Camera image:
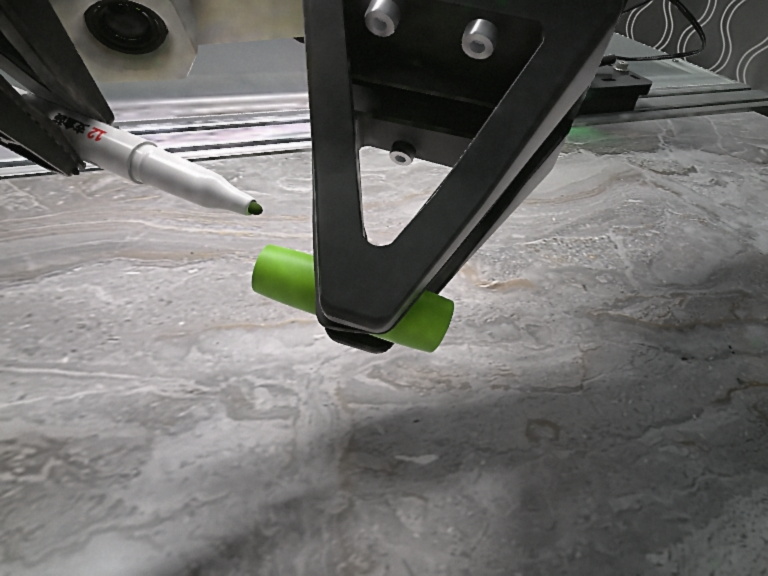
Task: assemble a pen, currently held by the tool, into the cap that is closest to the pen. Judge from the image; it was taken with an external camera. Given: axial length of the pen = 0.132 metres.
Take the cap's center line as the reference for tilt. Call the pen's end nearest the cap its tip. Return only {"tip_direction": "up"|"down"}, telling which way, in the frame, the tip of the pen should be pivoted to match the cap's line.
{"tip_direction": "up"}
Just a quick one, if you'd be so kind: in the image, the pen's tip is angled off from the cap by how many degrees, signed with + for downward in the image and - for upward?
+5.1°
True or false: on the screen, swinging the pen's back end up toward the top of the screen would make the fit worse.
True
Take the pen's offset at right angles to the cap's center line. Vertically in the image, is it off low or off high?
High
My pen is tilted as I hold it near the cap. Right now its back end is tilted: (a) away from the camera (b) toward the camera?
a
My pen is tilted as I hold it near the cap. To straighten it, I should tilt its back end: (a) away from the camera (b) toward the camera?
b
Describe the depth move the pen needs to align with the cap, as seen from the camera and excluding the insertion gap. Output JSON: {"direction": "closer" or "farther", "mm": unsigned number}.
{"direction": "farther", "mm": 4}
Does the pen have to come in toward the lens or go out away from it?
out
